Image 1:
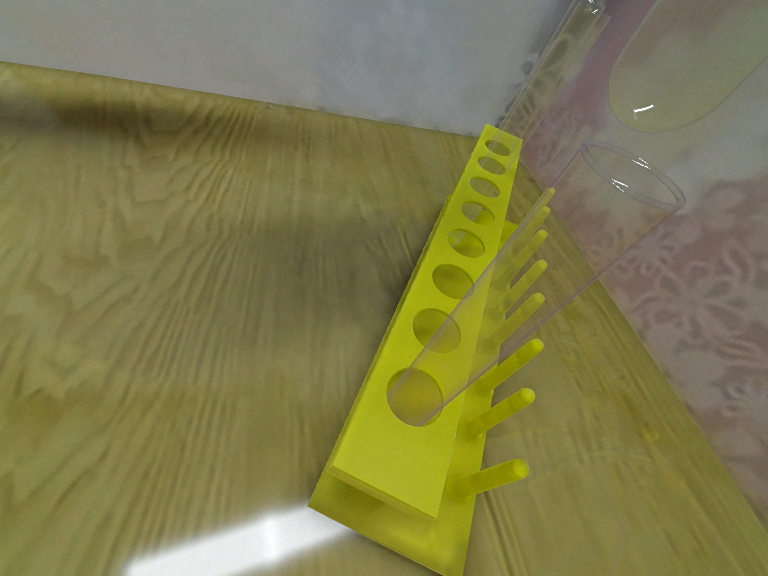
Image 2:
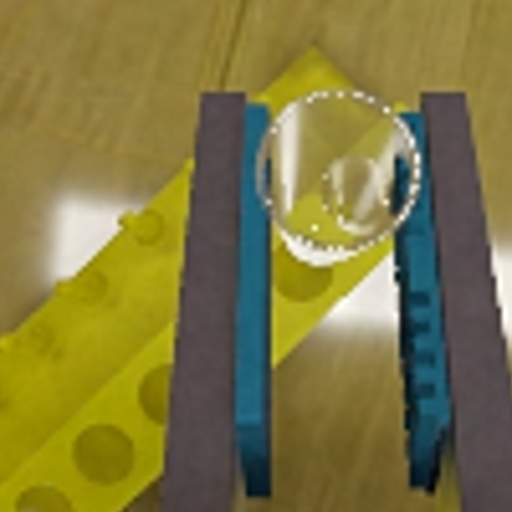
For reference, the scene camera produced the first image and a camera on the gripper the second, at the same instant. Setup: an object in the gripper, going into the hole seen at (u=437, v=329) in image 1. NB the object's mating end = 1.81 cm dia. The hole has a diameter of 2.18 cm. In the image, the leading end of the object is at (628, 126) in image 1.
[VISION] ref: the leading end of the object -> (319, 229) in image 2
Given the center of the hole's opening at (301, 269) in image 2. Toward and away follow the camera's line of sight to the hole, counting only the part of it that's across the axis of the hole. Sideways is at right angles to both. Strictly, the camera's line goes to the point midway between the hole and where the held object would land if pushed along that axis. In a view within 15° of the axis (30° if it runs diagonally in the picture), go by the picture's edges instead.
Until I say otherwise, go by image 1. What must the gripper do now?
Move the object 7 mm left and 9 mm farther from the camera. Then push it straight in.

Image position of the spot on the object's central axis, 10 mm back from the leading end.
(675, 68)

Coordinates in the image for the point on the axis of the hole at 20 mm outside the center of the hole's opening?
(456, 303)

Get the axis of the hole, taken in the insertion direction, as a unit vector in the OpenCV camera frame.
[-0.24, 0.60, 0.77]

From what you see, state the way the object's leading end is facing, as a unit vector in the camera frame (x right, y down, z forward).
[-0.25, 0.60, 0.76]

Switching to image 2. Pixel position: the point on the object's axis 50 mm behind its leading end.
(322, 221)

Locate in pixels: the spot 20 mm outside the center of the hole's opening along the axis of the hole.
(301, 269)

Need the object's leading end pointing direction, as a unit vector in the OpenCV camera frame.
[-0.09, 0.19, 0.98]

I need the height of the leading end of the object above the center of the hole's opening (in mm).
97 mm

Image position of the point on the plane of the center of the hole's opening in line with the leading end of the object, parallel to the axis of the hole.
(314, 239)

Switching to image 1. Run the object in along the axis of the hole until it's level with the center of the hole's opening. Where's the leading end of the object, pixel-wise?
(439, 353)

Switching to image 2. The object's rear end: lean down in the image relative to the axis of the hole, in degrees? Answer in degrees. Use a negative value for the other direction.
-0.1
